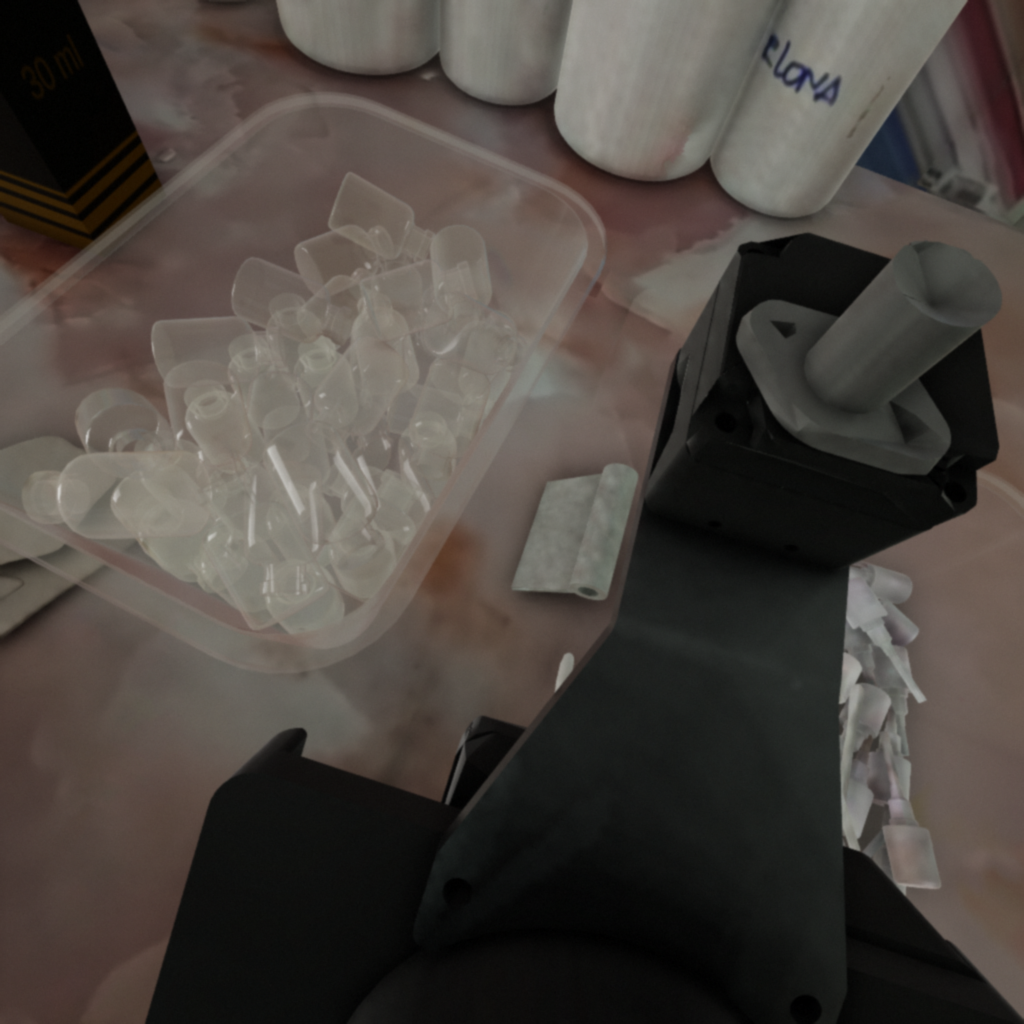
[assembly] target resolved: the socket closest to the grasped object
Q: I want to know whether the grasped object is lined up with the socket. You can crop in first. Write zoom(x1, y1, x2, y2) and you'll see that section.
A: zoom(490, 550, 660, 720)
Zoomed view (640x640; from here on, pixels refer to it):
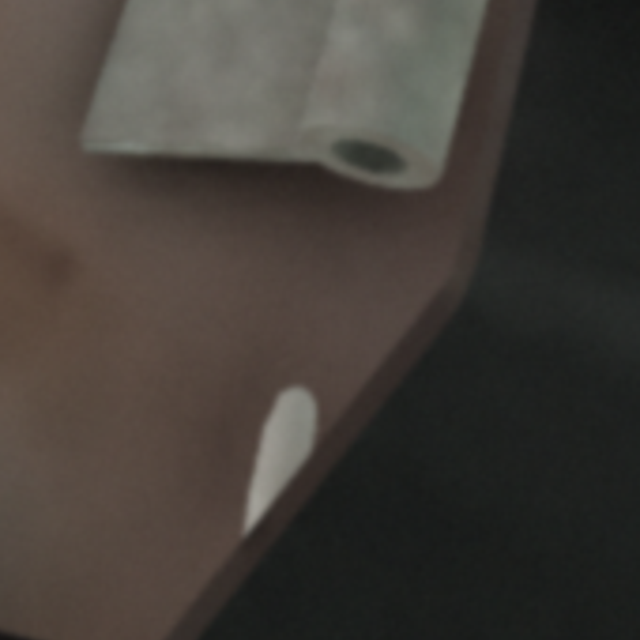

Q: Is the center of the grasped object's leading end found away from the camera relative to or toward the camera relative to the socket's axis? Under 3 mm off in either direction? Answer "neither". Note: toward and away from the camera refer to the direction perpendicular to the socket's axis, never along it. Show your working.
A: Leading end at (301, 388), socket at (369, 157)
Gap along the axis ≈ 21.4 mm
Pushed straight in, it lands at (366, 156)
Its miss has a component of 0.2 px toward the camera
Scale that way ≈ 4.06 px/mm
Offset = 0.2 / 4.06 = 0.0 mm
Final answer: neither

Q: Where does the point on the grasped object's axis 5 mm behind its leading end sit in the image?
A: (285, 448)

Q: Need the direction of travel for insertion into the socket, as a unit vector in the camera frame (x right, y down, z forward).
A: [0.31, -0.84, 0.44]

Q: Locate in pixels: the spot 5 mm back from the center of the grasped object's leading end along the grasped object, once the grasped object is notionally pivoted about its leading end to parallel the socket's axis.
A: (285, 446)
